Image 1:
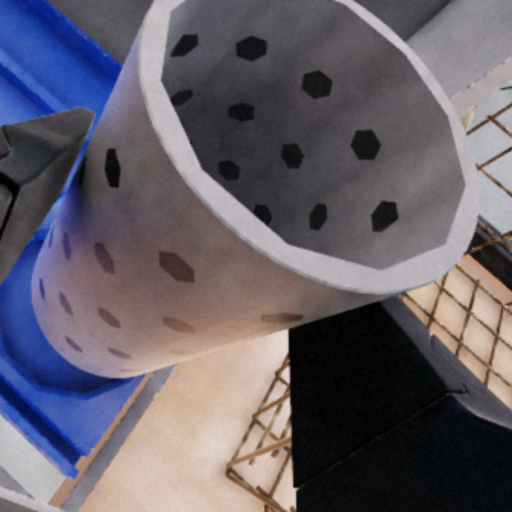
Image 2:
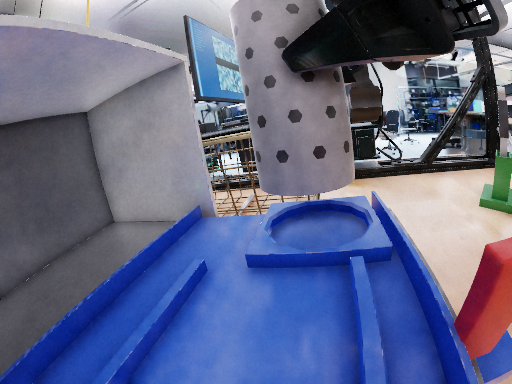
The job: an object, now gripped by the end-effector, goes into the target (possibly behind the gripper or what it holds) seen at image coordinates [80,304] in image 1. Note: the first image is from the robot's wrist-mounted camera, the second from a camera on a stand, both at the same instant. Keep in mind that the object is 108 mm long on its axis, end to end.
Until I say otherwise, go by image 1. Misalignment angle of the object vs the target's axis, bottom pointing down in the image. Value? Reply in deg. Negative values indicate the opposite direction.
0

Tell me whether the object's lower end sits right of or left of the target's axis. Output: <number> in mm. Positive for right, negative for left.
7.1
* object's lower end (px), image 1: (116, 288)
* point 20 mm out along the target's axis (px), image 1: (93, 290)
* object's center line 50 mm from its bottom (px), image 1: (172, 237)
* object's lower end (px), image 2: (307, 180)
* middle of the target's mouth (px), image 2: (318, 219)
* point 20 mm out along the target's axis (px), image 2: (315, 188)
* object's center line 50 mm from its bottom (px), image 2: (295, 96)
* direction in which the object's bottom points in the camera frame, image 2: [0.17, 0.95, 0.28]
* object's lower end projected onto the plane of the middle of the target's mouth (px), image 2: (311, 216)
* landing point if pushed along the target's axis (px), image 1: (98, 304)

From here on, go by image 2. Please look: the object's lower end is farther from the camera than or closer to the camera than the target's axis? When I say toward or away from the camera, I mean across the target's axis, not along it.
farther

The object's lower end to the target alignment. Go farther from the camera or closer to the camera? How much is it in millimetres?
closer, 5.6 mm
